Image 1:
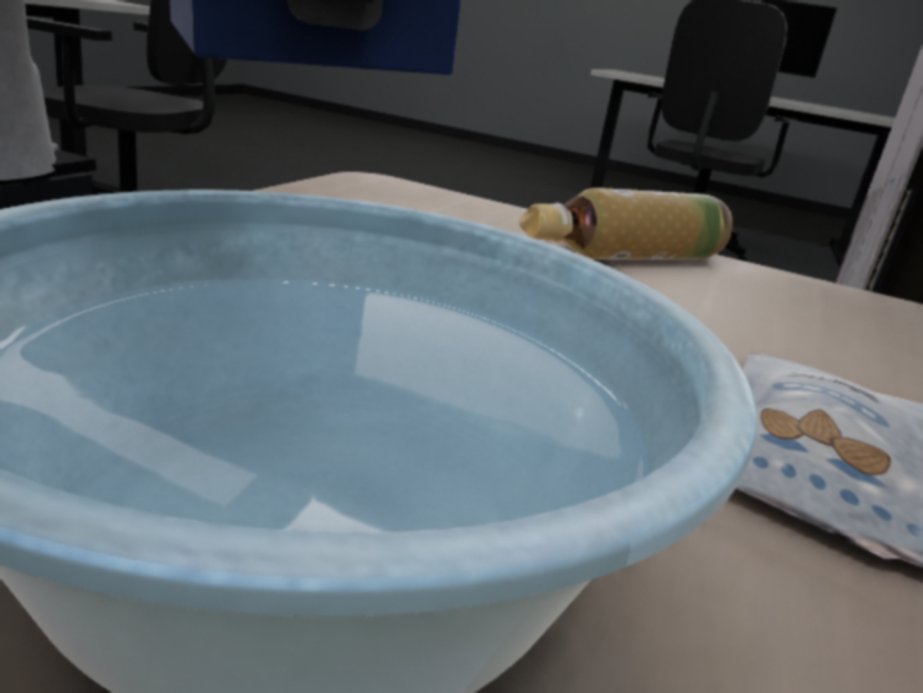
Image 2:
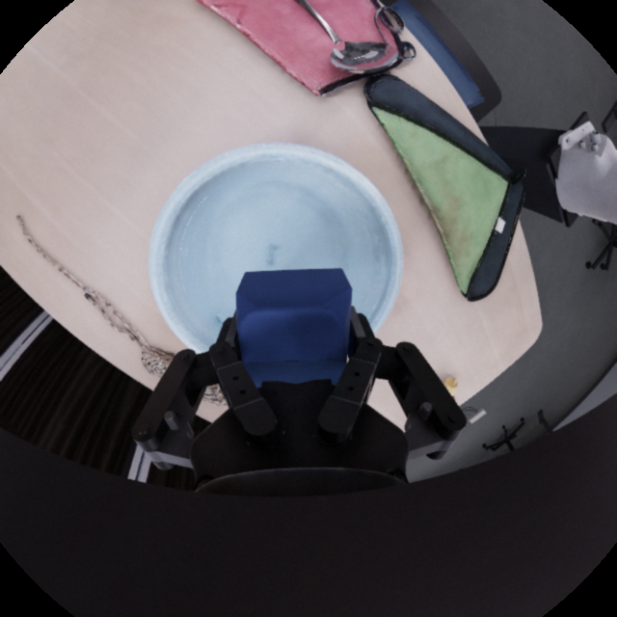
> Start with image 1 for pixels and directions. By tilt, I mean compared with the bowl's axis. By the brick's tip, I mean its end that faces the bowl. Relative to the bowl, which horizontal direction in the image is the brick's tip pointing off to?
Right

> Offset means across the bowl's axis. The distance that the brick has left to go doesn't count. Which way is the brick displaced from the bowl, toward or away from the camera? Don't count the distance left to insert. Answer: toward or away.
away

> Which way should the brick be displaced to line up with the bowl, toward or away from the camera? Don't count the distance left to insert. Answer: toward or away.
toward

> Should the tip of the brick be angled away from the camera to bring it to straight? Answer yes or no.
no

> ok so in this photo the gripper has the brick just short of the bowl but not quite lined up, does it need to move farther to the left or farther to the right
farther to the right
